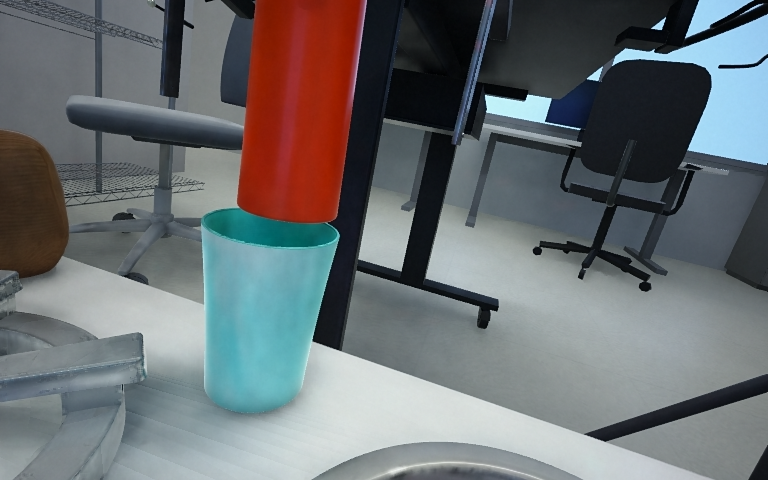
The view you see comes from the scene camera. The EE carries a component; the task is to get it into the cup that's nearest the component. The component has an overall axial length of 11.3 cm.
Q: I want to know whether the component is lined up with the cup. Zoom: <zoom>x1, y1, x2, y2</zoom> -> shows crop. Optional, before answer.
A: <zoom>100, 0, 490, 390</zoom>
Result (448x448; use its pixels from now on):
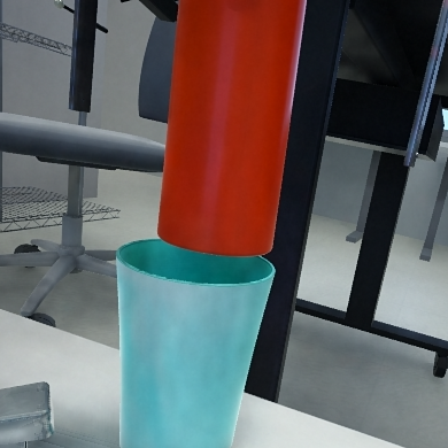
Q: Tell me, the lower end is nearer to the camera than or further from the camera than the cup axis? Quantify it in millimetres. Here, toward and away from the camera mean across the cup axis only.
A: 0 mm
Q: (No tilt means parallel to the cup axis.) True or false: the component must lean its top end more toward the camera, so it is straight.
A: True
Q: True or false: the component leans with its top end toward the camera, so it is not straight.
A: False
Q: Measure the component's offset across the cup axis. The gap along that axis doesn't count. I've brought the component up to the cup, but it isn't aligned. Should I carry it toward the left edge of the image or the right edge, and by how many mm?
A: The left edge, 4 mm
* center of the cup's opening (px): [199, 258]
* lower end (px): [216, 243]
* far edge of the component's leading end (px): [216, 232]
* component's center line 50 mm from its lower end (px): [236, 75]
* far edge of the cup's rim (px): [203, 241]
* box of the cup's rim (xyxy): [119, 239, 272, 283]
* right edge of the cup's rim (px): [272, 267]
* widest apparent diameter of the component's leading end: 116 px
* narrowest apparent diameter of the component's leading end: 24 px
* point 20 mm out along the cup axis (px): [207, 196]
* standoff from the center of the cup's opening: 6 mm
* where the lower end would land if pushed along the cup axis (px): [213, 260]
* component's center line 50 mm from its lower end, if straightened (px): [237, 75]
